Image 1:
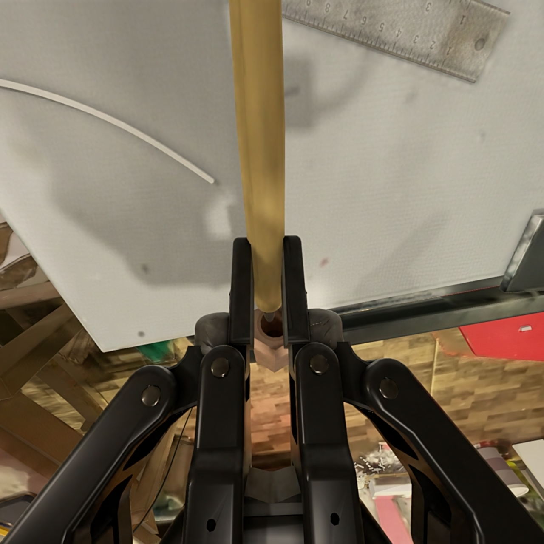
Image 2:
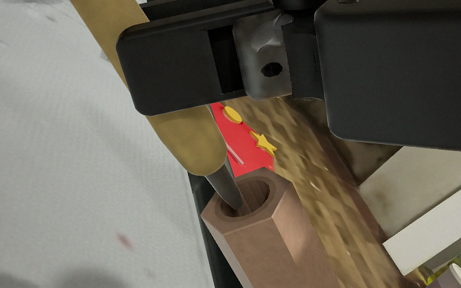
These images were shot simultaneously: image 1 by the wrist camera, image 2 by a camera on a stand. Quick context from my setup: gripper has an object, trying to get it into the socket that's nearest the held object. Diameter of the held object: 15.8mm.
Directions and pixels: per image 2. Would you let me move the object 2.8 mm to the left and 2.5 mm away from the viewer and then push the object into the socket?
Not yet. That move goes the wrong way. Tilt the object's rear end 4 degrees to the right, pivoting on its leading end. Move the object 2.8 mm to the right and 2.5 mm away from the viewer. Then guide it straight in.
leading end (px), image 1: (269, 319)
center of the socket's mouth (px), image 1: (275, 323)
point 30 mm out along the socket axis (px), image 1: (275, 297)
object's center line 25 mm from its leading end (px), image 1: (268, 295)
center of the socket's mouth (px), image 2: (244, 198)
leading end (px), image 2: (238, 205)
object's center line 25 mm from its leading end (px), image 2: (197, 144)
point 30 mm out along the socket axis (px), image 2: (203, 120)
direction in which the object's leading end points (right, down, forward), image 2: [0.47, 0.75, 0.47]
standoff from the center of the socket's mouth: 0.5 mm
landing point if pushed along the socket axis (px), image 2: (238, 206)
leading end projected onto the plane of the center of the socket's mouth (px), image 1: (269, 319)
